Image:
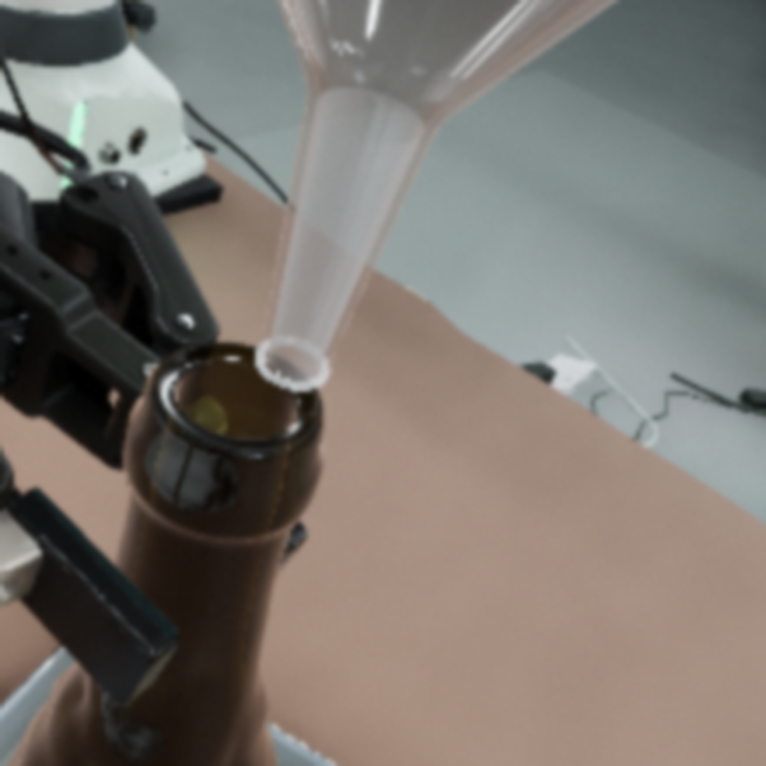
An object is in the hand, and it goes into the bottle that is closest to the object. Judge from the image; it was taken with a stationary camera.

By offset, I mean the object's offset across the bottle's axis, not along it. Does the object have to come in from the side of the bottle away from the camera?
Yes
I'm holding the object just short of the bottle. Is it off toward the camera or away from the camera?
It's off away from the camera.
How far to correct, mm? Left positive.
7 mm
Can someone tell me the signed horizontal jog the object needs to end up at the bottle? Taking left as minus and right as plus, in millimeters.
-7 mm
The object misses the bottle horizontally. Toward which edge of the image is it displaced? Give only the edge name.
right
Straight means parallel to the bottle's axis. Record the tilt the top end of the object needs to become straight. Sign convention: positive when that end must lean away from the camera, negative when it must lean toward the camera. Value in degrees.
4.1°
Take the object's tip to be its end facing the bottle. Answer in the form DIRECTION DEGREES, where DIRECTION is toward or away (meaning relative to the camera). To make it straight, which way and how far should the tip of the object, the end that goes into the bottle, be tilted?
toward 4.1
